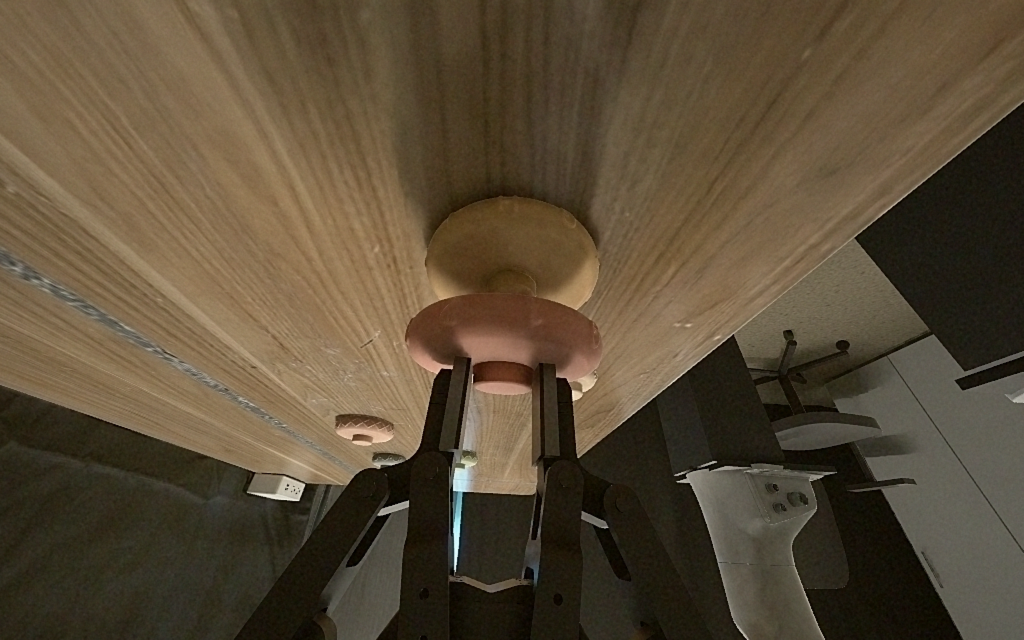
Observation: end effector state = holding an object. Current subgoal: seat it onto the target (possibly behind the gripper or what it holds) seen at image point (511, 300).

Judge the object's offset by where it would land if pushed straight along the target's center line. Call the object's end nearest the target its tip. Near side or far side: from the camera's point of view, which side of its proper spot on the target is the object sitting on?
Near side

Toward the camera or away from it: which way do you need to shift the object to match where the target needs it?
Away

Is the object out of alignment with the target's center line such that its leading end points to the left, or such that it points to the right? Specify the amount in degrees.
right, 1°

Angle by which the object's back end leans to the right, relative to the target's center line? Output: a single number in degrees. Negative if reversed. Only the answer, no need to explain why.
-1

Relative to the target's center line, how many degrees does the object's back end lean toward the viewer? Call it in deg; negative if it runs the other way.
-11

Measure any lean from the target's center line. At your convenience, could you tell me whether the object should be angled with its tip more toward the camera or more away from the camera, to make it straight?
Away
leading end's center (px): (506, 332)
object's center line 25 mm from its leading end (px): (502, 385)
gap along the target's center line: 25.1 mm
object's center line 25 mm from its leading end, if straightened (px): (503, 382)
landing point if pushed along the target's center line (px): (508, 290)
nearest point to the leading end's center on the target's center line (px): (509, 341)
